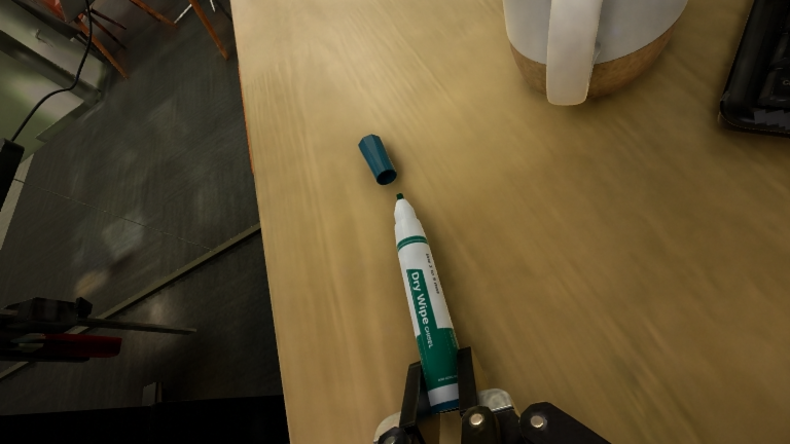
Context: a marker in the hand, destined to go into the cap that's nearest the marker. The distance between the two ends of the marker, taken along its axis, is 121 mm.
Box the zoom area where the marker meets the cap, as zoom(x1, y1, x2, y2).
zoom(350, 130, 460, 240)
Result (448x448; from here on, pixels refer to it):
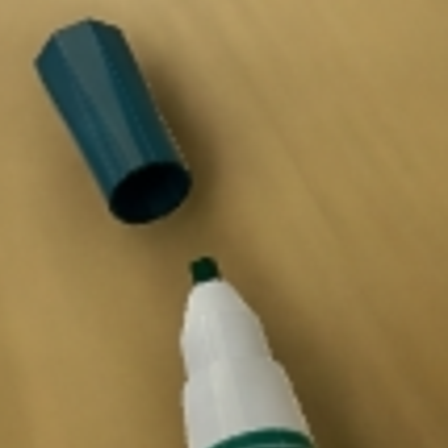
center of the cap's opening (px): (150, 193)
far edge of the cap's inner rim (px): (162, 215)
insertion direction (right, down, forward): [-0.36, -0.76, 0.54]
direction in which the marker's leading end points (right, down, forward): [-0.19, -0.81, 0.55]
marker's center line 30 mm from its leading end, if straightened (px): (282, 408)
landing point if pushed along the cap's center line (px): (161, 177)
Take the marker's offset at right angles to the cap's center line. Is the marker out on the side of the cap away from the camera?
No
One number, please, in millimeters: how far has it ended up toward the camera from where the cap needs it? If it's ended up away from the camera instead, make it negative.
+2.3 mm
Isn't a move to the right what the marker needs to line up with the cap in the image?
No
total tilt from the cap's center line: 11°
